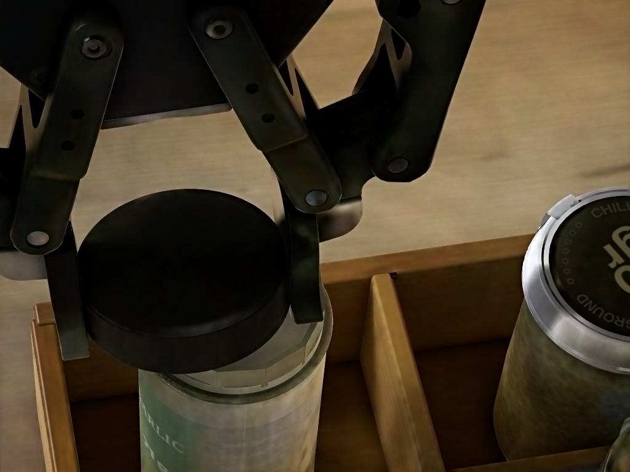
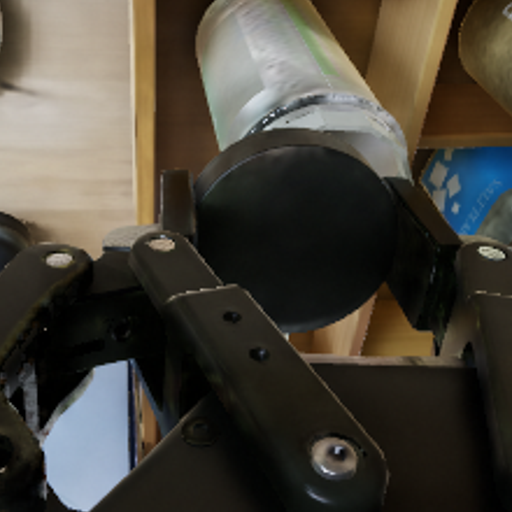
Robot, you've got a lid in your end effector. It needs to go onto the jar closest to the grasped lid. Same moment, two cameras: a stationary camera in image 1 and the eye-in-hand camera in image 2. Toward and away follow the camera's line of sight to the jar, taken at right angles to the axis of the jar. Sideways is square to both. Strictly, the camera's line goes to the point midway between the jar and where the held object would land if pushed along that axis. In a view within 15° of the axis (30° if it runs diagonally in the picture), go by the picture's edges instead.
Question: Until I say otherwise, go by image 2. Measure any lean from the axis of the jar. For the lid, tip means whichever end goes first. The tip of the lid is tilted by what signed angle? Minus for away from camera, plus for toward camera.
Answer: -12°
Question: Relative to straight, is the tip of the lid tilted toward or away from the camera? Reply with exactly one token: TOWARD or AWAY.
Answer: AWAY
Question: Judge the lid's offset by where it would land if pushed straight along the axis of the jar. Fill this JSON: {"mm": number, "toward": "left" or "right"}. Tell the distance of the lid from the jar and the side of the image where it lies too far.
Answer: {"mm": 12, "toward": "left"}
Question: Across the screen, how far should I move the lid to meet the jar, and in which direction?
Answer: 12 mm to the right
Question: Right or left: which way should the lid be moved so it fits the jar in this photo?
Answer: right
